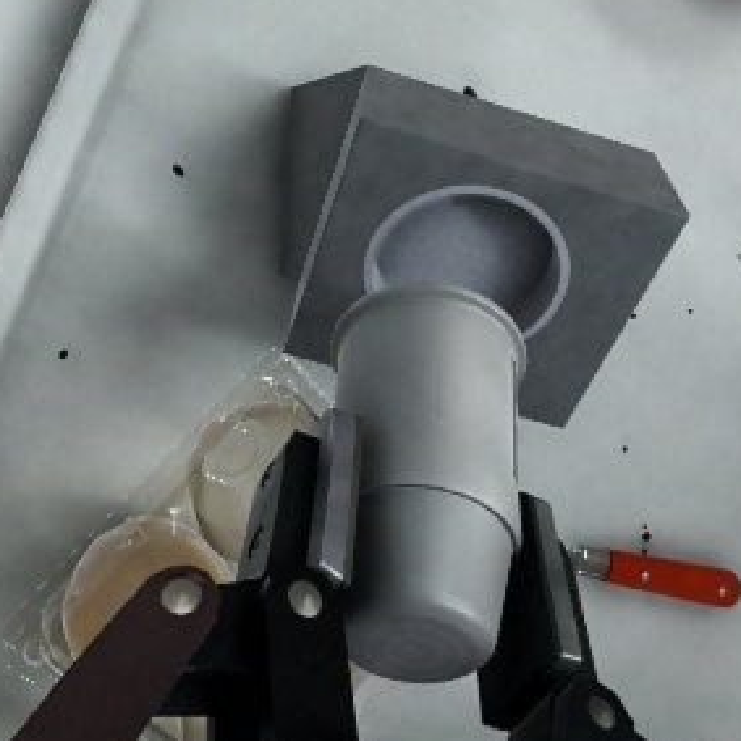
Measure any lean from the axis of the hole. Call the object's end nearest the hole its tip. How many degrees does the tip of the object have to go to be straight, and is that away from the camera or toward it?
5°, away from the camera
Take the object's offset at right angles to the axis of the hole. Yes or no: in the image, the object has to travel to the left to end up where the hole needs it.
No
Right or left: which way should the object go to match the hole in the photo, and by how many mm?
Right, 10.7 mm
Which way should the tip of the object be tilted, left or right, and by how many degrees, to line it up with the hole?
Left, 3 degrees
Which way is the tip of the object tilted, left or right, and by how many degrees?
Right, 3 degrees
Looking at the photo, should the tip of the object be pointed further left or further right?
It should be pointed further left.
